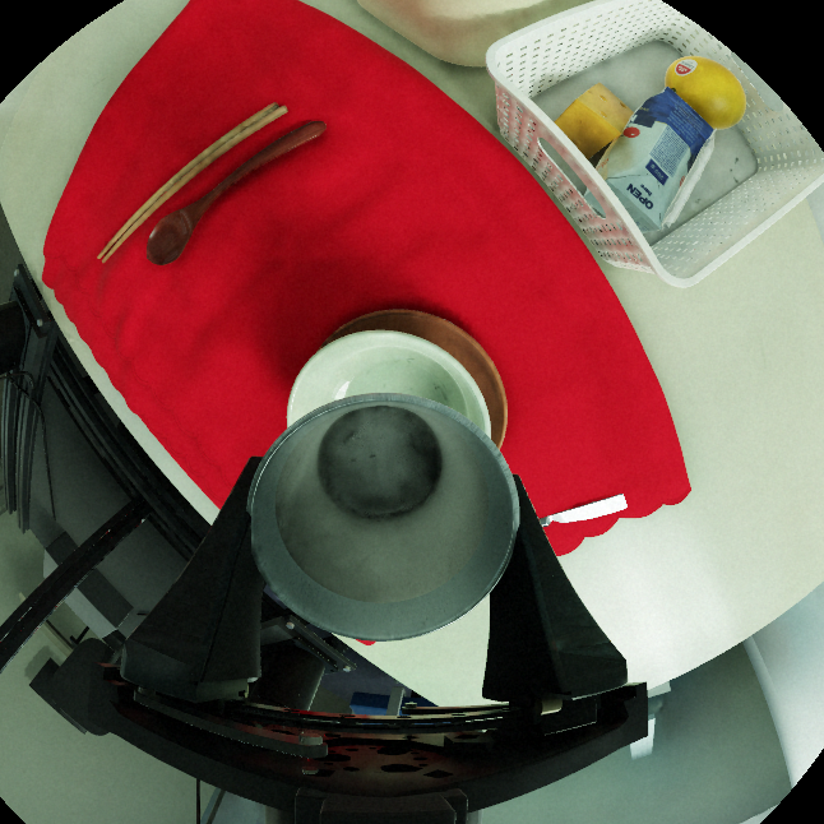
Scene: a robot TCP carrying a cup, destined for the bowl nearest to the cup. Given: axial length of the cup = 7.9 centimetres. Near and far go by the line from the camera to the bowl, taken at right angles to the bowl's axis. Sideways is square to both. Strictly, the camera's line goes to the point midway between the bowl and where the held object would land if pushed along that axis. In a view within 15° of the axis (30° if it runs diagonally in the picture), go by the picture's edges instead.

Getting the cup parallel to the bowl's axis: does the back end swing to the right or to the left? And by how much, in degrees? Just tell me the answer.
7 degrees left
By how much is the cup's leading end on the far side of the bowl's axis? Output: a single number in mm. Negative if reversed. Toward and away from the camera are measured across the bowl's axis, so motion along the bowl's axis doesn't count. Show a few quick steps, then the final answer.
Leading end at [379, 463], bowl at [383, 437]
Gap along the axis ≈ 45.3 mm
Pushed straight in, it lands at [396, 426]
Its miss has a component of 16.4 px nearer to the camera
Scale that way ≈ 1.51 px/mm
Offset = 16.4 / 1.51 = 10.9 mm
Answer: -10.9
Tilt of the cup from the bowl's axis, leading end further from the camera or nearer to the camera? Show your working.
Leading end at [379, 463]
50 mm back along its center line: [382, 500]
If it were straight, that would be at [349, 528]
The difference has a component of 34.1 px nearer to the camera
At about 2.15 px/mm, that's 34.1 / 2.15 = 15.9 mm
Its back end leans asin(15.9 / 50) = 19° that way, so its leading end points further from the camera
Answer: further
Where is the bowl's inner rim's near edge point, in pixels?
[427, 347]
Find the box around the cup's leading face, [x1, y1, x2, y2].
[320, 403, 439, 518]
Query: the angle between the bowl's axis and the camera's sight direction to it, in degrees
28
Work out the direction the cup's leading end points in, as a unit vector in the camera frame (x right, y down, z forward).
[-0.05, -0.22, 0.97]
